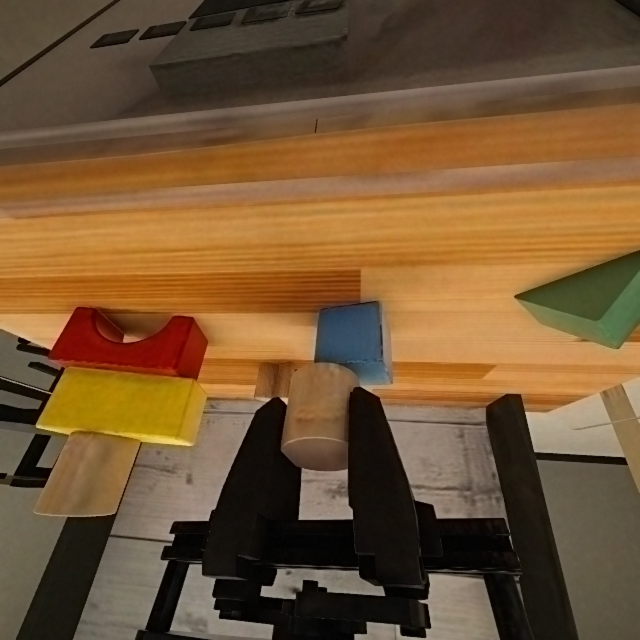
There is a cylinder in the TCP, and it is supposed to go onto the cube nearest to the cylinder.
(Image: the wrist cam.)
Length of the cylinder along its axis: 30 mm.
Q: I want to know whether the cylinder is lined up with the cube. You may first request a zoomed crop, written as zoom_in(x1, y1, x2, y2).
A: zoom_in(170, 250, 450, 530)
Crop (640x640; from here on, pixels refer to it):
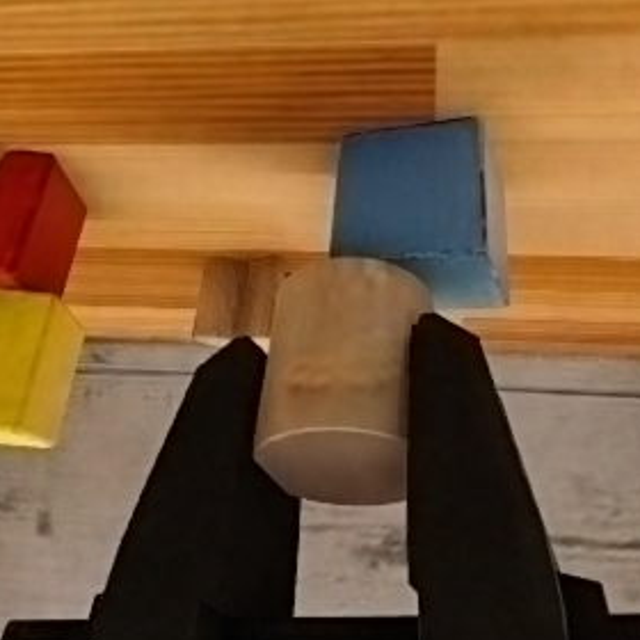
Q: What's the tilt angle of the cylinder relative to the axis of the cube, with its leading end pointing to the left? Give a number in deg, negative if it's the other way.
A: 1
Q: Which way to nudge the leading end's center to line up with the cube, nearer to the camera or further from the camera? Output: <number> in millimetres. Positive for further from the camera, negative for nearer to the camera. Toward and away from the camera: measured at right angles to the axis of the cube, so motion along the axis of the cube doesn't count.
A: 3.3
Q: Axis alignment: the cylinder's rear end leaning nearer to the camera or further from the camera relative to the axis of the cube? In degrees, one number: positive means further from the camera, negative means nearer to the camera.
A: -17
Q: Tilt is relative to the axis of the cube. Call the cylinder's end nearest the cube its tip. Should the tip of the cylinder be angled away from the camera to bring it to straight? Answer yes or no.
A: no
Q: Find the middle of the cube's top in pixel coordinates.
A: [424, 287]
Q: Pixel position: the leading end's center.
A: [355, 303]
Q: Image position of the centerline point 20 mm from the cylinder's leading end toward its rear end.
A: [349, 406]
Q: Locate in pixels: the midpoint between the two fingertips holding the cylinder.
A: [352, 364]
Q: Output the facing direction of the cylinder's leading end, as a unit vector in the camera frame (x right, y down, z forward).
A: [0.06, -0.68, 0.73]
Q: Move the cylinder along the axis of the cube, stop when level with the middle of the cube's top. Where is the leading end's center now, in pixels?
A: [356, 278]
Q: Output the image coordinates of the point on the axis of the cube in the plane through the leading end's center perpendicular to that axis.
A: [424, 312]
